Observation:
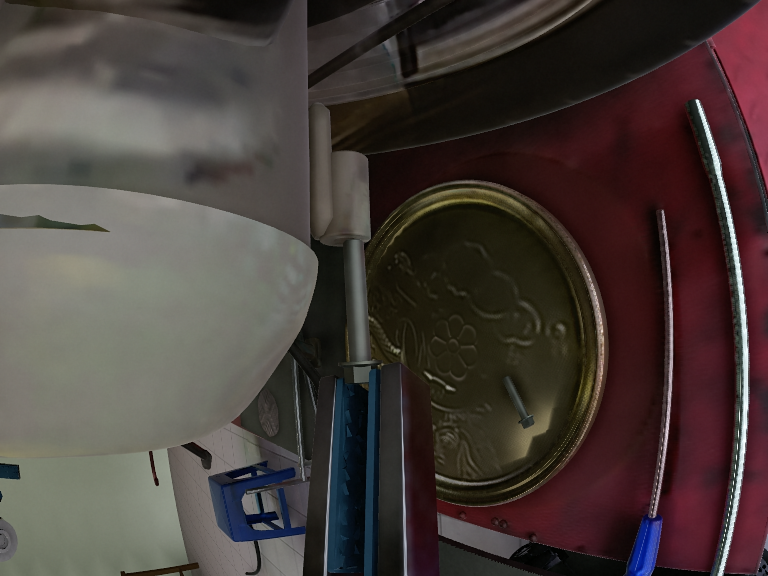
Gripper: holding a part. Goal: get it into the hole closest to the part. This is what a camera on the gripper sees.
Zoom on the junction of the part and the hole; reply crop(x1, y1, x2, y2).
crop(270, 190, 430, 350)
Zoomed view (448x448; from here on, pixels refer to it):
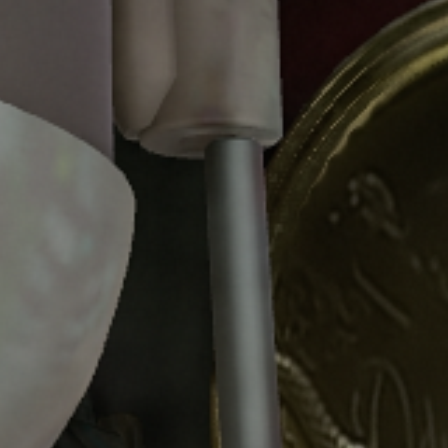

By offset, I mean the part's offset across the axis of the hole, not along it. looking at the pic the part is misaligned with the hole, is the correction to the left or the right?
to the left

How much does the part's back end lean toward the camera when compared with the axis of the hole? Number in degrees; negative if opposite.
5

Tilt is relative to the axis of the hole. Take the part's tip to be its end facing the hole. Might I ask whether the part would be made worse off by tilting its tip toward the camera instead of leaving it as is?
No

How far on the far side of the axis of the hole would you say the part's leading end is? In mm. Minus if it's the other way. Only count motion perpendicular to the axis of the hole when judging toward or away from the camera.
-3
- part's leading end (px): (232, 143)
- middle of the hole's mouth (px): (210, 142)
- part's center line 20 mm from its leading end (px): (243, 337)
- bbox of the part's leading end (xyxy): [204, 133, 261, 152]
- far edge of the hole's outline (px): (211, 150)
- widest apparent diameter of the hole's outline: 62 px
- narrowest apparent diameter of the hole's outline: 15 px
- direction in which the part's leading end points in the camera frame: [-0.07, -0.98, 0.21]

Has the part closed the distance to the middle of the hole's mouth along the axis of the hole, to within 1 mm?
yes
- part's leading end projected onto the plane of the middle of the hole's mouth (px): (232, 134)
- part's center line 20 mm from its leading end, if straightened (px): (242, 339)
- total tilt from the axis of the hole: 5°
